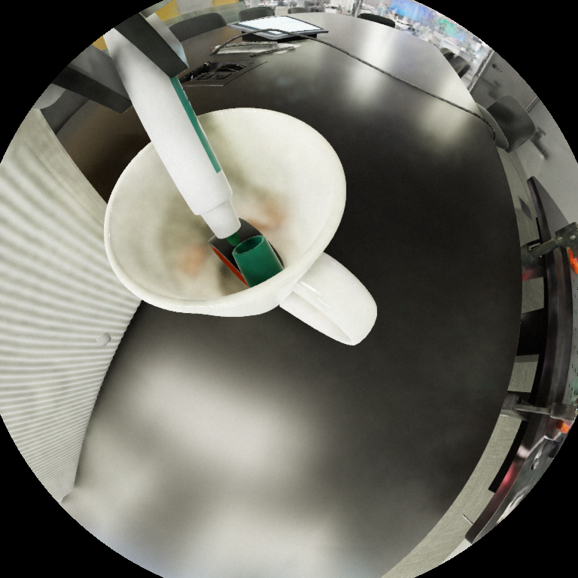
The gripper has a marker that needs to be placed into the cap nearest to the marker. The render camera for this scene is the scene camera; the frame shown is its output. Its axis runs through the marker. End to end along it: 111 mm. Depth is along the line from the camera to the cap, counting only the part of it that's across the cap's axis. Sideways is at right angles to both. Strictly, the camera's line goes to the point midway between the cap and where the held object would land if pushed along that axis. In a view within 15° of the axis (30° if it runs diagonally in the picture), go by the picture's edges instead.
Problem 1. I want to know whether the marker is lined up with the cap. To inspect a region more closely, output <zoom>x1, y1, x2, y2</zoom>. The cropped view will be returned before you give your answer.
<zoom>130, 130, 300, 300</zoom>
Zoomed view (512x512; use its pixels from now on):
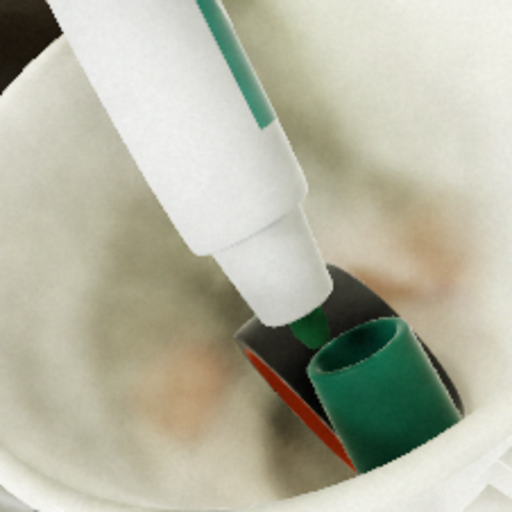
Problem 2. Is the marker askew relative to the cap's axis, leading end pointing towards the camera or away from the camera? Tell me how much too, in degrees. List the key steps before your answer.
If it were straight, the marker would be seen about 71° from end-on
It's seen about 65° from end-on
Its back end leans 71 - 65 = 6° towards the camera, so its leading end points away from the camera
=> away, 6°
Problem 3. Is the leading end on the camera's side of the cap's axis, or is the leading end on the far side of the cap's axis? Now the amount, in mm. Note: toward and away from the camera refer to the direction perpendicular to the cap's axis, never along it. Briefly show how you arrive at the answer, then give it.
Leading end at (320, 343), cap at (356, 345)
Gap along the axis ≈ 3.6 mm
Pushed straight in, it lands at (331, 363)
Its miss has a component of 5.4 px towards the camera
Scale that way ≈ 2.38 px/mm
Offset = 5.4 / 2.38 = 2.3 mm
=> camera's side, 2.3 mm
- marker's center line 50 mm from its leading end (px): (147, 26)
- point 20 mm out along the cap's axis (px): (298, 225)
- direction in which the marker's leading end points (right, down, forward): [0.32, 0.67, 0.67]
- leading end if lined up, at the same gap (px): (346, 324)
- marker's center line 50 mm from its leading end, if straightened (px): (166, 23)
